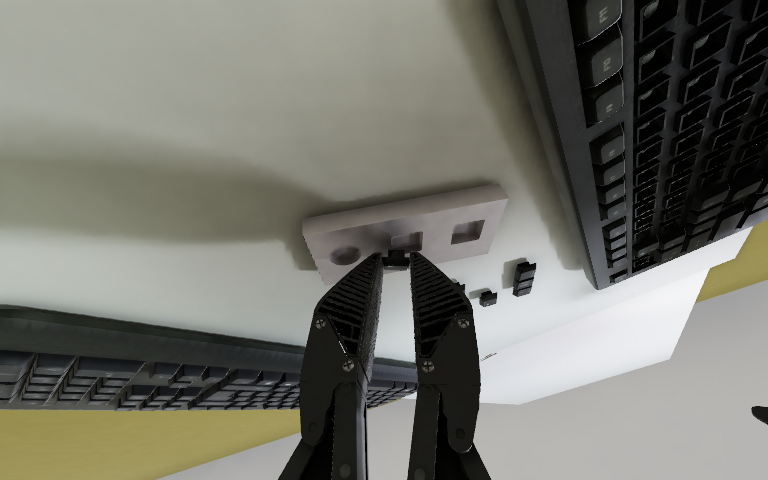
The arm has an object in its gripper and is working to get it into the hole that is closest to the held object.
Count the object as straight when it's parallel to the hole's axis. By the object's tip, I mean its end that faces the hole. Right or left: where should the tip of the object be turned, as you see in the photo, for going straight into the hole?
left
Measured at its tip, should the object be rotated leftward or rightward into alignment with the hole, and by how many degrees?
Leftward, 16.0°
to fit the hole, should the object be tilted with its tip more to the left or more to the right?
left
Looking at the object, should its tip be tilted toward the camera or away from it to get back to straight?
away
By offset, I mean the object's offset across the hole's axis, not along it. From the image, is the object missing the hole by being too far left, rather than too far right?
Yes
